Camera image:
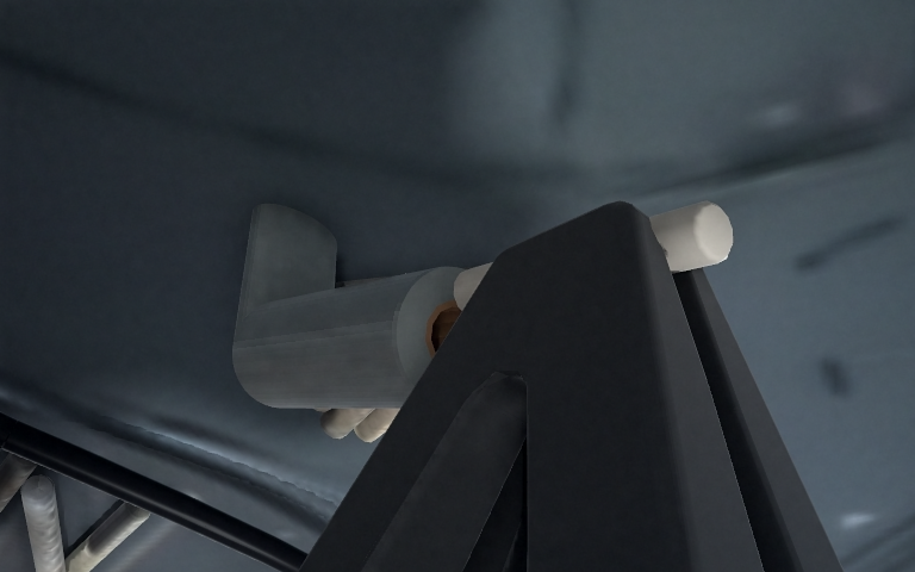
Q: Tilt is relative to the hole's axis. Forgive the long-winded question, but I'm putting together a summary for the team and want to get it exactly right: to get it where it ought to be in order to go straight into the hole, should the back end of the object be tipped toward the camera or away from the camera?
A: Toward
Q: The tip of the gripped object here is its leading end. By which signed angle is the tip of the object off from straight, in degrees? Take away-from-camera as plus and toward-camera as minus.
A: -3°
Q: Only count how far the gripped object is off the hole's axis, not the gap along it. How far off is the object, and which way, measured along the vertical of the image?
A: 3.8 mm toward the top
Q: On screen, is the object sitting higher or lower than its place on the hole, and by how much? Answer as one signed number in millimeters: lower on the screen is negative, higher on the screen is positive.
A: +3.8 mm
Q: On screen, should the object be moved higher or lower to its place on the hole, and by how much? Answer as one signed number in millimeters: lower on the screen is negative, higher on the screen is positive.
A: -3.8 mm
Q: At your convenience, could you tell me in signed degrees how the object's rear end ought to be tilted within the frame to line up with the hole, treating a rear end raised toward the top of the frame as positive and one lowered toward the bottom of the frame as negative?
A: -4°
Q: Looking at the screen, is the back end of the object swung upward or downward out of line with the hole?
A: upward
